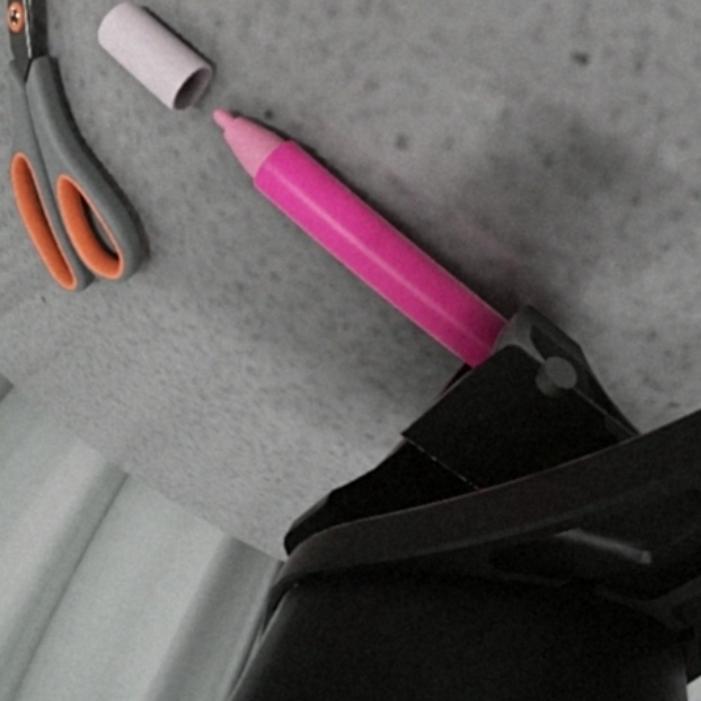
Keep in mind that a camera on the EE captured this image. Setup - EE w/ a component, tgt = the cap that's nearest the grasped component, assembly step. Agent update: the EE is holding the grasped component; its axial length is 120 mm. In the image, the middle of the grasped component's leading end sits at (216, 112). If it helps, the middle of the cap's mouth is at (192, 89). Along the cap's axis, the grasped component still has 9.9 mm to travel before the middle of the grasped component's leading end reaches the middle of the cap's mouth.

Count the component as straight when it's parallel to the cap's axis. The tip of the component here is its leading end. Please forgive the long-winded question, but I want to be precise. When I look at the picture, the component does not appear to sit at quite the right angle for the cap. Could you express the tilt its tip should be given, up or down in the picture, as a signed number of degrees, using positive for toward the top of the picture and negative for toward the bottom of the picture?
-2°
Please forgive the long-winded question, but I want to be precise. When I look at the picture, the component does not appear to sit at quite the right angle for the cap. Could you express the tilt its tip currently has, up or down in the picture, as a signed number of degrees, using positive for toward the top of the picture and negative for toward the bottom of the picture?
+2°
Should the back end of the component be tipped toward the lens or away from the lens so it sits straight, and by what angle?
Away from the lens, 4°
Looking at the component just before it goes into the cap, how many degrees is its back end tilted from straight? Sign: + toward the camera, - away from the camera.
+4°
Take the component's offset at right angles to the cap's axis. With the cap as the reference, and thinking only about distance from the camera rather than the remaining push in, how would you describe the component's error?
Further from the camera than the target
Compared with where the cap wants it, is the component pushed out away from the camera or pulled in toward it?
Pushed out
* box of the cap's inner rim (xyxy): [174, 67, 210, 110]
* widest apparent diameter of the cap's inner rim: 51 px
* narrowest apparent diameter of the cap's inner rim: 20 px
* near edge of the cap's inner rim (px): (184, 82)
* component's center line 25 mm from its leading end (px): (279, 168)
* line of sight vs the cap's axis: 65°
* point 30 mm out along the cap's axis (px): (269, 154)
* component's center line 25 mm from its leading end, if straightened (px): (282, 167)
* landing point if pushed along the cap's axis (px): (192, 91)
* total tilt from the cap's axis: 5°
